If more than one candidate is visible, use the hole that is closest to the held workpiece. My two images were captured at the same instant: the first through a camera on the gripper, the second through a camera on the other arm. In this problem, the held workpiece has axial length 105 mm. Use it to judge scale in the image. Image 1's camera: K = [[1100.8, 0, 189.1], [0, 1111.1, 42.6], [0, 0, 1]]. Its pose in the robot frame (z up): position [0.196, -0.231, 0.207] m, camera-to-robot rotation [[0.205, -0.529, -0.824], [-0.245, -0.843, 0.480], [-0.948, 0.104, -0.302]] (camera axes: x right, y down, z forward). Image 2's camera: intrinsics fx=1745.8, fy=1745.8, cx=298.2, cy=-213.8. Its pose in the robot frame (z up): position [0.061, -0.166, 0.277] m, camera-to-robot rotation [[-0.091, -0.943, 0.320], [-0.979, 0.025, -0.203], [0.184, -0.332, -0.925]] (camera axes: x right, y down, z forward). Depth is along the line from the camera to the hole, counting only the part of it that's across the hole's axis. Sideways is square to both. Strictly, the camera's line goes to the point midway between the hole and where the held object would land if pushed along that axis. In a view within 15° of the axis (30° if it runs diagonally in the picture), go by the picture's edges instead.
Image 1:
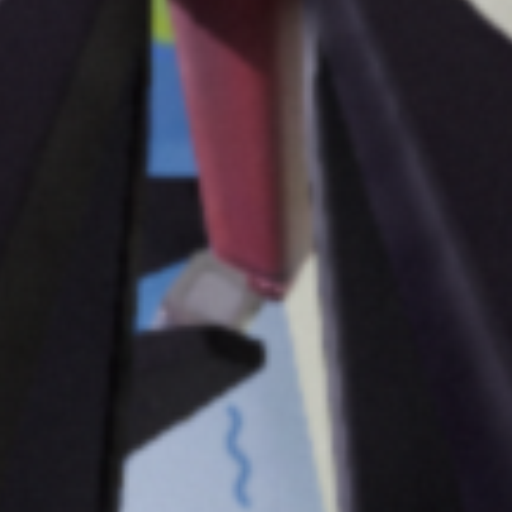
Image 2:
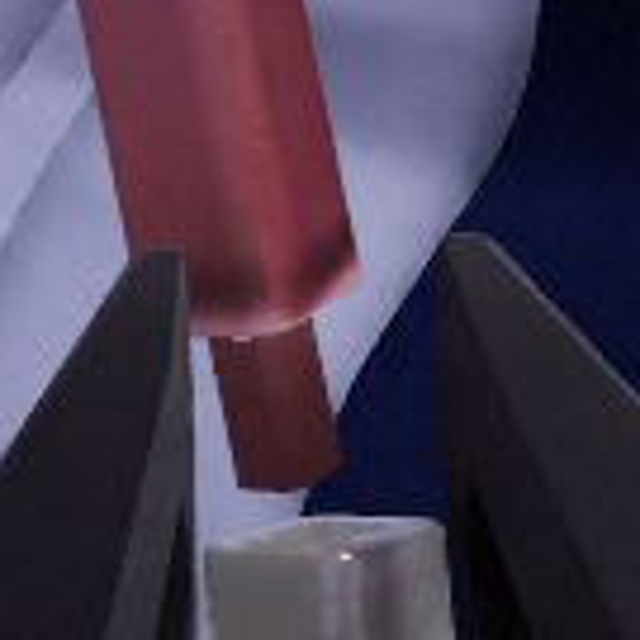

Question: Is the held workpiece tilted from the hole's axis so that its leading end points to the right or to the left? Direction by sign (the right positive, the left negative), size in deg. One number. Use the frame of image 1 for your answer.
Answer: 16
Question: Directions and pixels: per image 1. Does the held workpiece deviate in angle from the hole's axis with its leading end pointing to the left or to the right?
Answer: Right
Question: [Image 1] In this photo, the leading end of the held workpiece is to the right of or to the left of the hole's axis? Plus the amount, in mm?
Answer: Right, 5.6 mm
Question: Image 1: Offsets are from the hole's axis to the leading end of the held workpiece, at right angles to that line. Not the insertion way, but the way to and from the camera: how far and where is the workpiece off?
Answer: 5.9 mm too far from the camera
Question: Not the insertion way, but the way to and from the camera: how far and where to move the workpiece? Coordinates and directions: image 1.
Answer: 5.9 mm closer to the camera
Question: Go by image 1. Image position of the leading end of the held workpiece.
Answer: x=272, y=278
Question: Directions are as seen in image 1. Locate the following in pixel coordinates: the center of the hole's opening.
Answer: x=214, y=300
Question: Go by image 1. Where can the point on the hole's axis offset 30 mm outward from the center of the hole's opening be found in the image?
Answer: x=256, y=215
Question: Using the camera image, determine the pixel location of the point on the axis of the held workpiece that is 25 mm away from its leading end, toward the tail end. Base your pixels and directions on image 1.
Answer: x=263, y=185
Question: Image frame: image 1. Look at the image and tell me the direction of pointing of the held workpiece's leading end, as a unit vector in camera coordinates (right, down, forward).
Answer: [0.10, 0.62, 0.78]
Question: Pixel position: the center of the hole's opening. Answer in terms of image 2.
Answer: x=324, y=531
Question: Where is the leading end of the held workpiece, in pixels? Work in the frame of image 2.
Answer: x=289, y=471
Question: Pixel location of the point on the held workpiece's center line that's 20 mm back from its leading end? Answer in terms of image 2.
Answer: x=228, y=176
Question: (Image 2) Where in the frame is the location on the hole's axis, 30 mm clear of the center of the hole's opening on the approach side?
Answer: x=287, y=46
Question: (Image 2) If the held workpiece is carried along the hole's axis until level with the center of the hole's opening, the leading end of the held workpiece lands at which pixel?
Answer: x=292, y=516
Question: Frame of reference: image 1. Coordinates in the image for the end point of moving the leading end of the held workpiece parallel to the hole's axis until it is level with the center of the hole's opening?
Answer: x=267, y=285
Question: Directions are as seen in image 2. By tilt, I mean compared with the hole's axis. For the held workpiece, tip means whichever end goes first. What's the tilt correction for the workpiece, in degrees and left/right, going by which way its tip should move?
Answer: 7° left
